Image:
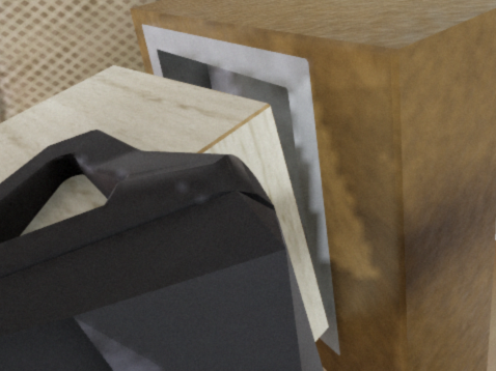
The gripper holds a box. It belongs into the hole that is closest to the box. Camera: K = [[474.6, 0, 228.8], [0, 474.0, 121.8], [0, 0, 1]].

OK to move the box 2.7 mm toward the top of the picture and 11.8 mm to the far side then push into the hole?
Not yet. Tilt the box's rear end 10 deg toward the top of the picture, pivoting on its leading end. Then make that move, and slide it straight in.
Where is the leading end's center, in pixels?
[214, 186]
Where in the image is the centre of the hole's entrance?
[229, 170]
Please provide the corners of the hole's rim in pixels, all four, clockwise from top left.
[156, 48], [287, 88], [317, 318], [196, 216]
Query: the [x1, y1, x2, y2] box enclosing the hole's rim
[156, 48, 317, 318]
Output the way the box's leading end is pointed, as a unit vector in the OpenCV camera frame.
[0.72, -0.49, 0.48]
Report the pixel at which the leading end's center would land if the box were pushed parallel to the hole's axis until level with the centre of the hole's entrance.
[244, 171]
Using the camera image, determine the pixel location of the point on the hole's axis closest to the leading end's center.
[200, 184]
